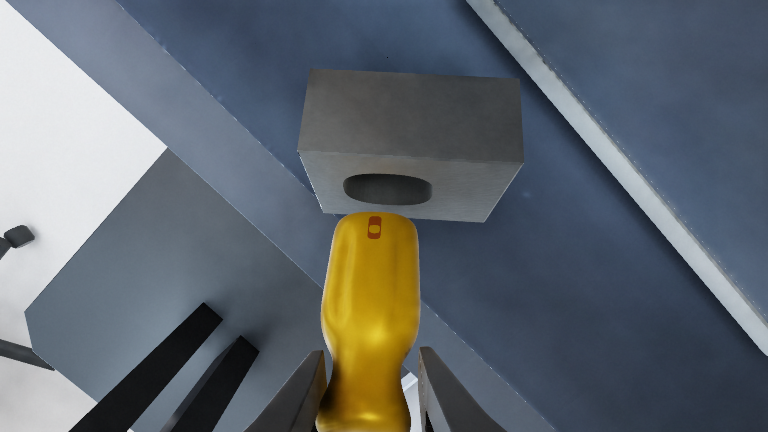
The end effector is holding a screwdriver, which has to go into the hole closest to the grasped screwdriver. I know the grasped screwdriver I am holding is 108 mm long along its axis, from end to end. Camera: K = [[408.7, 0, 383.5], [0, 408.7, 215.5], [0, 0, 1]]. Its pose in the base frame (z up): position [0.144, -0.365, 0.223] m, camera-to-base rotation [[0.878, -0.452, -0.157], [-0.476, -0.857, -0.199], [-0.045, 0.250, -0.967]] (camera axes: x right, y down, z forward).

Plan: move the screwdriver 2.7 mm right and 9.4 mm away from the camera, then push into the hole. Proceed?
No. That move goes the wrong way. Swing the screwdriver's back end 22.9° away from the camera, pivoting on its leading end. Move the screwdriver 2.7 mm right and 9.4 mm towards the camera. Then guide it straight in.
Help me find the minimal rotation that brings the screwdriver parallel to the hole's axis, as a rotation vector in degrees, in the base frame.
[19, -13, -1]
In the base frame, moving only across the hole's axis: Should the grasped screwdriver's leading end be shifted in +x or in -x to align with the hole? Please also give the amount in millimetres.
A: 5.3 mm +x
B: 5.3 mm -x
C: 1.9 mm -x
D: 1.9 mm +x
A
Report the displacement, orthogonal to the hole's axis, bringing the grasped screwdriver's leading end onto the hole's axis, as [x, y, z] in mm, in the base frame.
[5.3, 2.9, 7.6]
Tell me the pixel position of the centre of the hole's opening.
(388, 190)
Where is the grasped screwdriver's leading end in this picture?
(376, 230)
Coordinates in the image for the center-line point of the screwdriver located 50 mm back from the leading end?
(365, 383)
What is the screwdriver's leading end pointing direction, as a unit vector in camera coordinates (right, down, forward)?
[0.04, -0.73, 0.68]
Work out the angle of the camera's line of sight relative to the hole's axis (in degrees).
66.5°
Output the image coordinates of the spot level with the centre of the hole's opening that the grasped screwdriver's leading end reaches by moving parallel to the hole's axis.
(379, 201)
